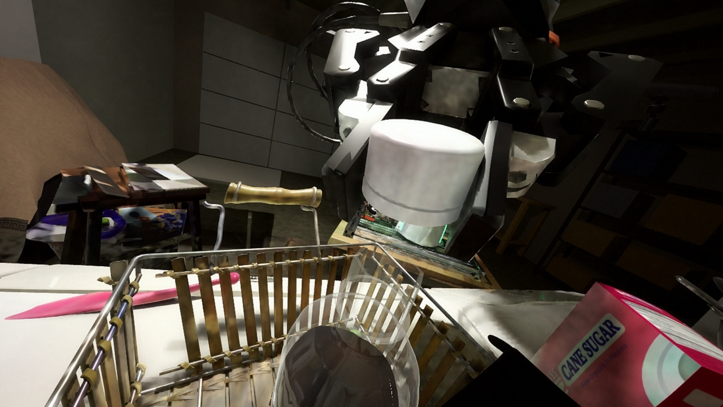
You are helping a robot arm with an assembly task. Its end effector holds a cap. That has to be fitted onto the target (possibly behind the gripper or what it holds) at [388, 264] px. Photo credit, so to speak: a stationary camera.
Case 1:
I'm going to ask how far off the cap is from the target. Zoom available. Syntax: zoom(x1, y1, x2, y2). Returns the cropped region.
zoom(300, 90, 530, 320)
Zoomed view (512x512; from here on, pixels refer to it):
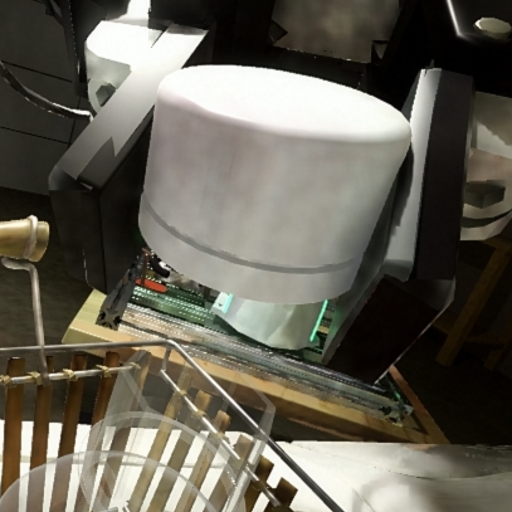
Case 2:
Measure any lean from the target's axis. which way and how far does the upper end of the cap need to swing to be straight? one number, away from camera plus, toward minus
+17°
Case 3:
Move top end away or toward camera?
away
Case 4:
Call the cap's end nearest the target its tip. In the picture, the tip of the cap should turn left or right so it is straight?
left
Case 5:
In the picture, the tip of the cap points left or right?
right
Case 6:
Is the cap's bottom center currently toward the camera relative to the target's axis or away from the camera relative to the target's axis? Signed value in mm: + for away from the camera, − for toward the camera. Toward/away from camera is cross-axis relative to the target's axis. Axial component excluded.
-3
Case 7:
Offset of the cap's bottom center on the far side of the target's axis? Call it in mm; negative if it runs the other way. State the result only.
-3
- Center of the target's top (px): (198, 387)
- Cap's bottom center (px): (245, 233)
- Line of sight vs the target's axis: 60°
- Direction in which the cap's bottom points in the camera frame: [-0.10, 0.84, 0.54]
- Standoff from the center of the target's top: 27 mm
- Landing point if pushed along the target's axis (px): (186, 392)
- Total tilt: 17°
